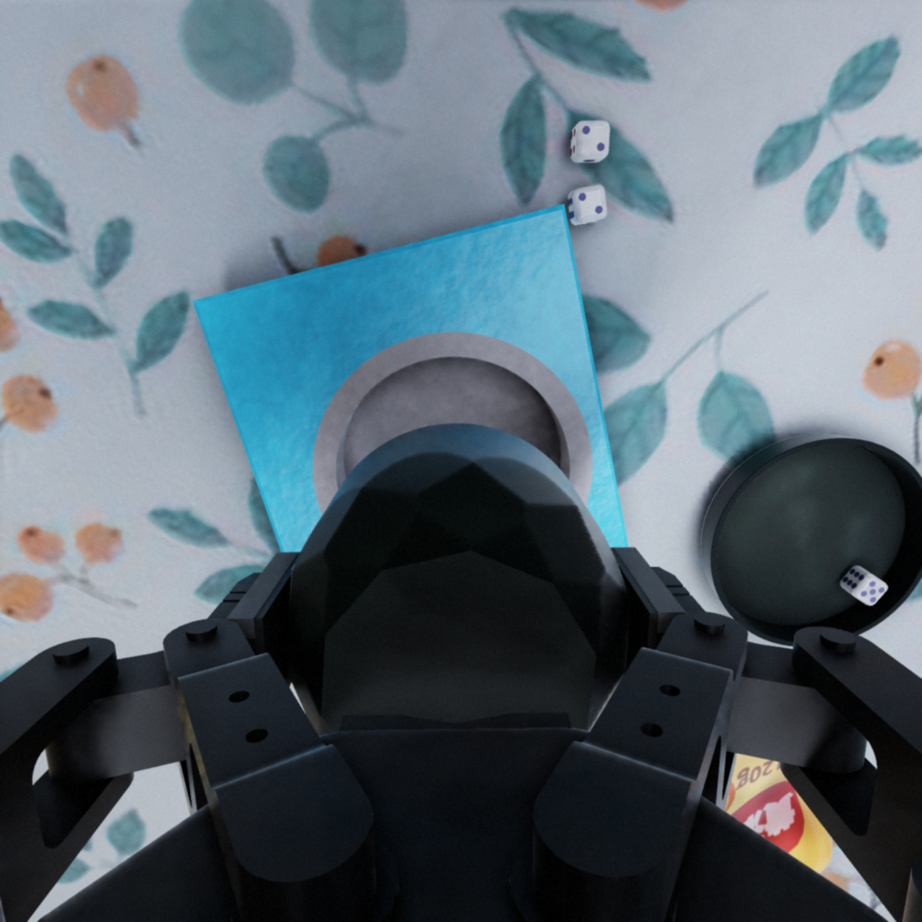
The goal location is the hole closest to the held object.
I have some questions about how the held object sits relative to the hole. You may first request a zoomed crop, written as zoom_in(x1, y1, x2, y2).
zoom_in(130, 190, 670, 730)
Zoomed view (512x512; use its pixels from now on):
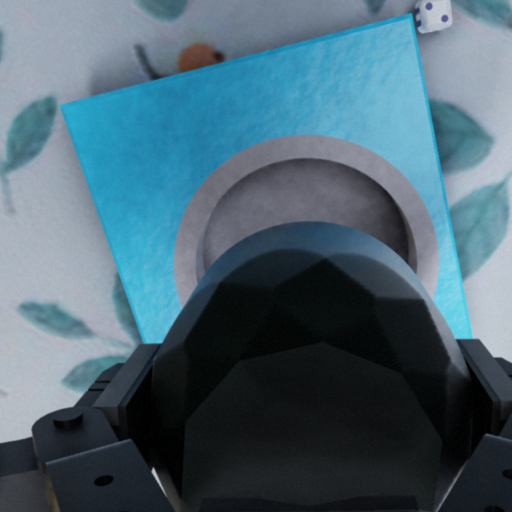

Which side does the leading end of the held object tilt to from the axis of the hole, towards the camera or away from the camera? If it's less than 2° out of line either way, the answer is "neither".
away

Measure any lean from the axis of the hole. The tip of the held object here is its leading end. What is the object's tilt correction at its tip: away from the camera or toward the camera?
The tip needs 5° toward the camera.

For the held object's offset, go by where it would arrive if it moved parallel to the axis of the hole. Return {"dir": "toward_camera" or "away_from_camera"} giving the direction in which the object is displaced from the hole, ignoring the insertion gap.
{"dir": "away_from_camera"}

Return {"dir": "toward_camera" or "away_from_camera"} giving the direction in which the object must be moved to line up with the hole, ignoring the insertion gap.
{"dir": "toward_camera"}

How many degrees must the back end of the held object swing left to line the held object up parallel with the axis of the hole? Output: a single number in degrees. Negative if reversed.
-1

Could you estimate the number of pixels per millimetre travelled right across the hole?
2.9

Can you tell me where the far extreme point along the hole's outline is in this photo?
(311, 370)

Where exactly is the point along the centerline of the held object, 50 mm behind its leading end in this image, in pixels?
(310, 427)

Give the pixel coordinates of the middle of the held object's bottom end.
(310, 348)

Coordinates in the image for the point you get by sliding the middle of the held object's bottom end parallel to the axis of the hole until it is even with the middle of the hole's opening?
(308, 307)

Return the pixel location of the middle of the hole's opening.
(306, 269)

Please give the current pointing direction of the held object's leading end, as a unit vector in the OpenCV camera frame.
[-0.01, -0.18, 0.98]

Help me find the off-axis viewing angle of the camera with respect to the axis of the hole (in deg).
17°

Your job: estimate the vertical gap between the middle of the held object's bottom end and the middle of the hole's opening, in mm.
35.4 mm

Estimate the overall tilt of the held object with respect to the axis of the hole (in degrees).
5°
